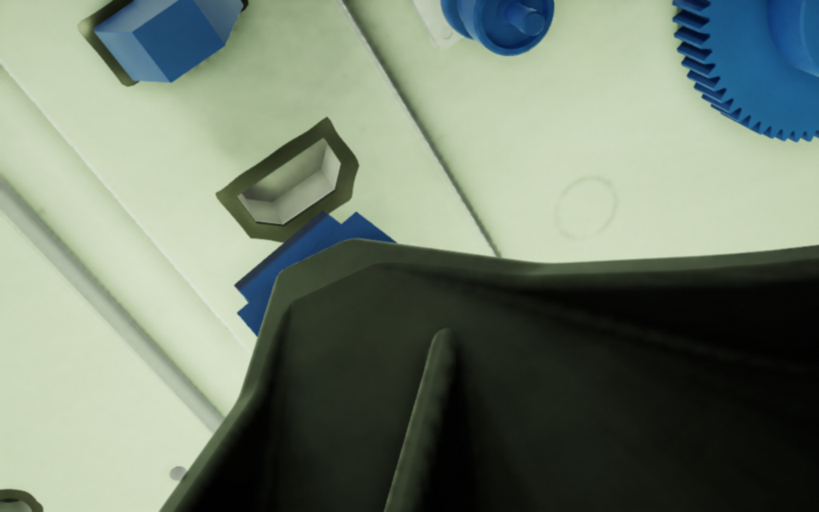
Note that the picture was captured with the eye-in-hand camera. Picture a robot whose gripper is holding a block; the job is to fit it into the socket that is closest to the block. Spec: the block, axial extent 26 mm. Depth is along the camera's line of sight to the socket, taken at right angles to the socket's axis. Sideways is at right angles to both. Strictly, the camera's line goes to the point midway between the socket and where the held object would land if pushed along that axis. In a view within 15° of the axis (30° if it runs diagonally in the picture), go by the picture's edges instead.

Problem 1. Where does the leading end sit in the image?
(293, 265)

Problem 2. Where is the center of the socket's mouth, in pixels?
(295, 188)

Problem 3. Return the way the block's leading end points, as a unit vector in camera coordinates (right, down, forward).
[-0.46, -0.34, 0.82]

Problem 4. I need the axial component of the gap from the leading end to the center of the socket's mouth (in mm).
31.8 mm

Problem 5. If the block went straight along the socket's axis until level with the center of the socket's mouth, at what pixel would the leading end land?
(257, 187)

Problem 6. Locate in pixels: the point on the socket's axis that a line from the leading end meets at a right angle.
(338, 266)

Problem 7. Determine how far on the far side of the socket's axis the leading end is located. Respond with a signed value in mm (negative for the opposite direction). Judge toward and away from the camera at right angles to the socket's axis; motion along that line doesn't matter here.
-3.4

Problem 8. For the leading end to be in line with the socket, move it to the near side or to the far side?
far side

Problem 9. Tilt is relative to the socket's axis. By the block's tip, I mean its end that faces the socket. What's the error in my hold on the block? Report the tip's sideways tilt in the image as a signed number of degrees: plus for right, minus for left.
-11°

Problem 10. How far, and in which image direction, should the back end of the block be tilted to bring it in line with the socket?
11° to the left

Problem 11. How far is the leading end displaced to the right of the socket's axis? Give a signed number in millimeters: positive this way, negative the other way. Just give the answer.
-5.8

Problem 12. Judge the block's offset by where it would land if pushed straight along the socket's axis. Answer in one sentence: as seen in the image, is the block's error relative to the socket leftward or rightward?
Its error is leftward.
